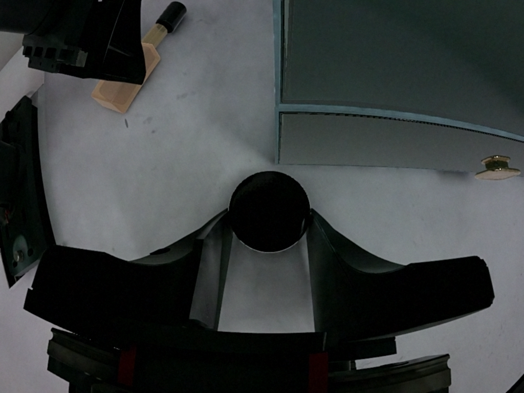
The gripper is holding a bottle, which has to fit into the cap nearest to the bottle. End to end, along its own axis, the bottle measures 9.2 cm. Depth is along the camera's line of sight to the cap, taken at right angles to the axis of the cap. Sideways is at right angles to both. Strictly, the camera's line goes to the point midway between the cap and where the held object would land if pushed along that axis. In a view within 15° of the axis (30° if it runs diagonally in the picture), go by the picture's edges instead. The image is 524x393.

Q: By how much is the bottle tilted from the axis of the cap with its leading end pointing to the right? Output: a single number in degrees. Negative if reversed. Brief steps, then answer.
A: Leading end at [160, 29]
50 mm back along its center line: [131, 66]
If it were straight, that would be at [136, 67]
The difference has a component of 4.6 px to the left
At about 1.02 px/mm, that's 4.6 / 1.02 = 4.5 mm
Its tail end leans asin(4.5 / 50) = 5° that way, so its leading end points to the right
Answer: 5
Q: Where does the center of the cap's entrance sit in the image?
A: [164, 26]
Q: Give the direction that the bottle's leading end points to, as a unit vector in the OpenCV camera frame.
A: [0.41, -0.90, 0.13]
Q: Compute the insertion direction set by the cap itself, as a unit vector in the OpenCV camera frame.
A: [0.30, -0.95, 0.13]
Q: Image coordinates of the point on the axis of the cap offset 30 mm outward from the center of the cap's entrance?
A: [149, 48]
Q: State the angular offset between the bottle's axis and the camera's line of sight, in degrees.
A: 61
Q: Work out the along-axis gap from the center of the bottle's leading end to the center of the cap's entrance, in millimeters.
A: 3.7
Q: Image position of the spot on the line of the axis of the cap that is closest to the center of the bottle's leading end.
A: [162, 29]
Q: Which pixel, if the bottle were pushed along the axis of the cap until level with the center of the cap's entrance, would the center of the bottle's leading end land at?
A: [162, 26]
